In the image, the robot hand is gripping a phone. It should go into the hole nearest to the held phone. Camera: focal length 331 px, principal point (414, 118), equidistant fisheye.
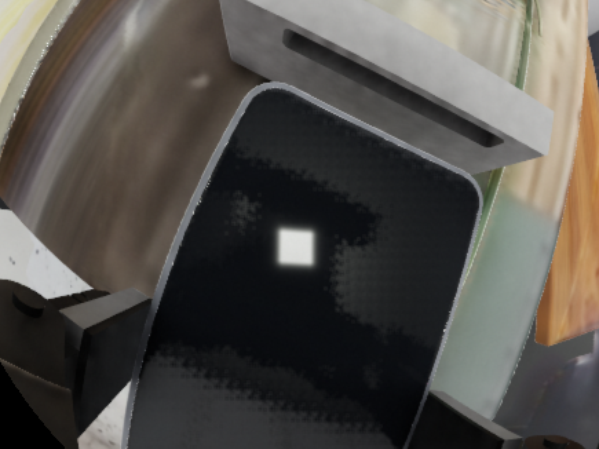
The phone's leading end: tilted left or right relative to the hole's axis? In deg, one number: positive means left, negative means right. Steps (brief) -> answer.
Leading end at (379, 134)
50 mm back along its center line: (309, 316)
If it were straight, that would be at (310, 314)
The difference has a component of 0.2 px left
At about 4.24 px/mm, that's 0.2 / 4.24 = 0.0 mm
Its back end leans asin(0.0 / 50) = 0° that way
Answer: 0

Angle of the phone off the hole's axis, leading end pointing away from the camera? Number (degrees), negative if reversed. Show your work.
If it were straight, the phone would be seen about 71° from end-on
It's seen about 67° from end-on
Its back end leans 71 - 67 = 4° closer to the camera, so its leading end points farther from the camera
Answer: +4
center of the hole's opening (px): (396, 93)
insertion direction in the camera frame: [0.31, -0.86, 0.41]
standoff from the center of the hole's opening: 13.2 mm
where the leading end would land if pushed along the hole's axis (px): (395, 93)
